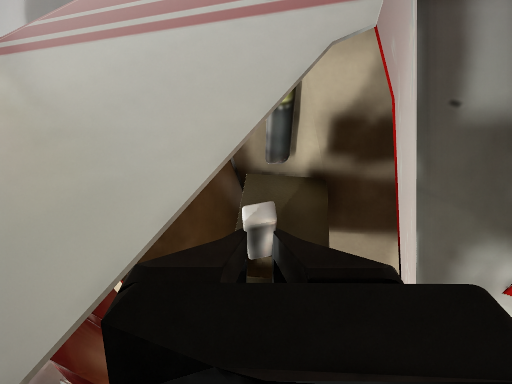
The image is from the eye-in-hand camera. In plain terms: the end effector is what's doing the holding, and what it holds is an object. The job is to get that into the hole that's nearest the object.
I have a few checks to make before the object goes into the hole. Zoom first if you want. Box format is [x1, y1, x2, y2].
[180, 190, 310, 320]
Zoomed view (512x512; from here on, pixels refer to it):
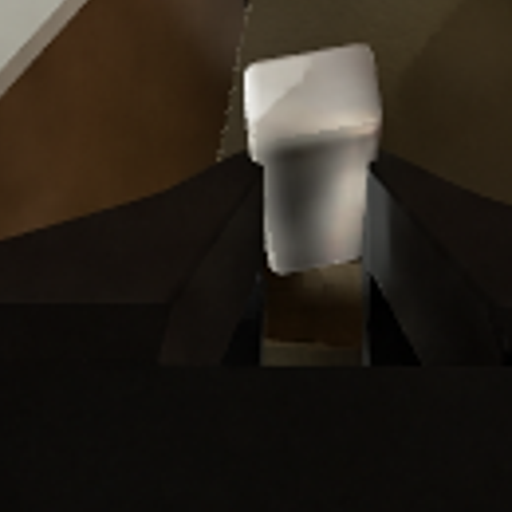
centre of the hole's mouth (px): (308, 300)
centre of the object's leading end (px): (309, 235)
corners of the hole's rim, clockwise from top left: (258, 254), (369, 263), (361, 348), (245, 338)
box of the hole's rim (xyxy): [245, 254, 369, 348]
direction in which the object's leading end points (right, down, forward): [0.01, 0.62, 0.78]
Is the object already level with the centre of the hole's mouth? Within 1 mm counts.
no
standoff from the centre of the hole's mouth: 7.2 mm
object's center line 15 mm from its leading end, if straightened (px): (307, 144)
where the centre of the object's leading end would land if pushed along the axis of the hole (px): (310, 275)
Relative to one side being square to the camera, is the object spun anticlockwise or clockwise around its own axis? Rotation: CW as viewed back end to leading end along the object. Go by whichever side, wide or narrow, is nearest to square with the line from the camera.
anticlockwise
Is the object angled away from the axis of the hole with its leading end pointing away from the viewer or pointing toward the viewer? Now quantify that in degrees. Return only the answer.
7° away
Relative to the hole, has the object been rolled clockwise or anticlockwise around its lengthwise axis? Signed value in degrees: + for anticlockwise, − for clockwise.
12
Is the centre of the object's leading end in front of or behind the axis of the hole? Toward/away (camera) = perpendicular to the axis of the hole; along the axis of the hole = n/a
behind
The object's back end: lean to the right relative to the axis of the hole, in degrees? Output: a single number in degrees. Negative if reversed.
0
